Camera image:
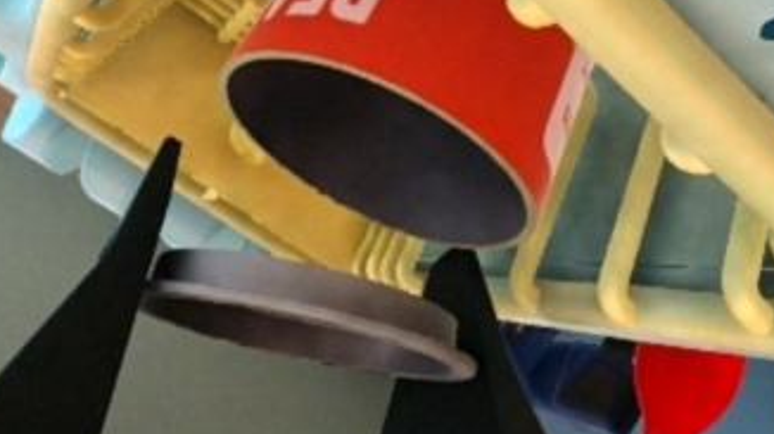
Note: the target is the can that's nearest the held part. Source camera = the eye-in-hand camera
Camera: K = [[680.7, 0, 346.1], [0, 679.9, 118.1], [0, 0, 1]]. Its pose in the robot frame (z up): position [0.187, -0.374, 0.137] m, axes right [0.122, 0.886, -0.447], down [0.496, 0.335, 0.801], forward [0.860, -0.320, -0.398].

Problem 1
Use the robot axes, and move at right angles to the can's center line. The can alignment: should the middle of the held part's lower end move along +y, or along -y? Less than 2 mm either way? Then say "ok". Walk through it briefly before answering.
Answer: Move right ≈ -1.3 mm, along [0.28, 0.96, 0.00]
Move farther from the camera ≈ -18.2 mm, along [0.96, -0.28, 0.00]
y: -1.3 × 0.96 + -18.2 × -0.28 = 3.8 mm
Answer: +y
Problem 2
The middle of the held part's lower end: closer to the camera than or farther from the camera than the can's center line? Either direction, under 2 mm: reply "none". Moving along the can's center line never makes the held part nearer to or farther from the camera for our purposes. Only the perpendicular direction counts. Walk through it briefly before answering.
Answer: Leading end at (306, 296), can at (369, 161)
Gap along the axis ≈ 23.6 mm
Pushed straight in, it lands at (360, 192)
Its miss has a component of 31.9 px farther from the camera
Scale that way ≈ 1.76 px/mm
Offset = 31.9 / 1.76 = 18.1 mm
Answer: farther
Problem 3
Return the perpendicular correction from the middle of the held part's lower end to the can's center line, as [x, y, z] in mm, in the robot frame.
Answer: [-17.8, 3.9, 0.0]
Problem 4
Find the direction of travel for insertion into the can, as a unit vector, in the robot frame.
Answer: [0.00, 0.00, -1.00]
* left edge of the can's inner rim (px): (227, 86)
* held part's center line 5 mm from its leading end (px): (300, 322)
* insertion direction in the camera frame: [0.45, -0.80, 0.40]
